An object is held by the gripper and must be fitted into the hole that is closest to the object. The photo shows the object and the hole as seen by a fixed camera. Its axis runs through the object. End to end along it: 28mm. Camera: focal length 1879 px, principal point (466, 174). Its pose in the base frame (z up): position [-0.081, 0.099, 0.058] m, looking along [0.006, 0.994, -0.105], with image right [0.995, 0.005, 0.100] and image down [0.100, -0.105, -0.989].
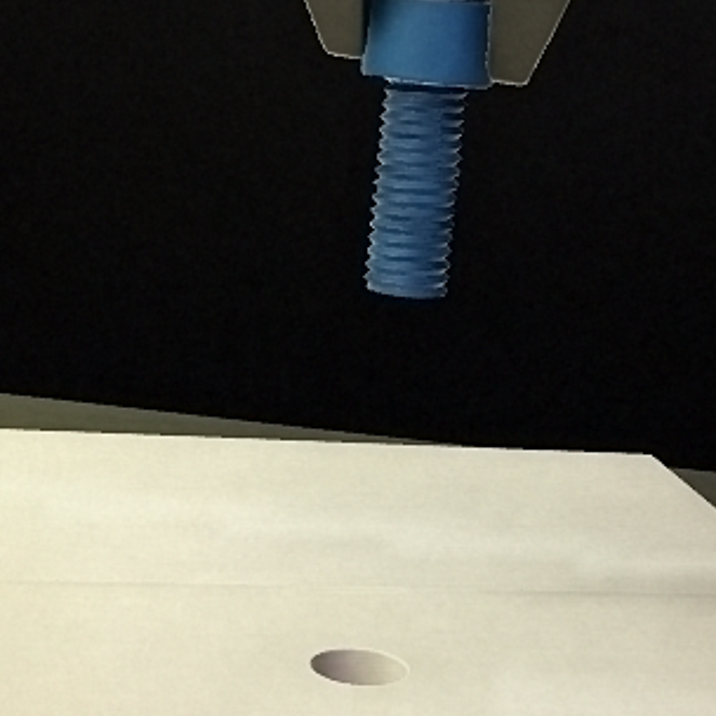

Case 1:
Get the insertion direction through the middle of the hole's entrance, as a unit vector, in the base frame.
[0.00, 0.00, -1.00]
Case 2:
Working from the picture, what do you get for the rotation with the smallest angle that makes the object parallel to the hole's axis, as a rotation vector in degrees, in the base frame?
[0, 0, 0]
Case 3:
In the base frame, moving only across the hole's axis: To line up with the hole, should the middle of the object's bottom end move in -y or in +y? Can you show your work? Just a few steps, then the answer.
Move right ≈ -0.8 mm, along [1.00, 0.02, 0.00]
Move away from the camera ≈ -7.9 mm, along [-0.02, 1.00, 0.00]
y: -0.8 × 0.02 + -7.9 × 1.0 = -7.9 mm
Final answer: -y
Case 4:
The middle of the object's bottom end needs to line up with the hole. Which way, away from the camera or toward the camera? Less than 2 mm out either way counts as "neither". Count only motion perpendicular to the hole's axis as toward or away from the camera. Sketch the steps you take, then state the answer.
Leading end at (405, 289), hole at (359, 665)
Gap along the axis ≈ 34.7 mm
Pushed straight in, it lands at (370, 636)
Its miss has a component of 29.6 px away from the camera
Scale that way ≈ 3.75 px/mm
Offset = 29.6 / 3.75 = 7.9 mm
Final answer: Toward
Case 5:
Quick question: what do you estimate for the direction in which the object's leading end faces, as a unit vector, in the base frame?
[-0.01, -0.01, -1.00]
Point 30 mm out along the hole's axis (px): (389, 353)
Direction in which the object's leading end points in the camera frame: [-0.11, 0.99, 0.10]
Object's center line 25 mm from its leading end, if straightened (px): (430, 31)
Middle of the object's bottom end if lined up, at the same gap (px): (394, 303)
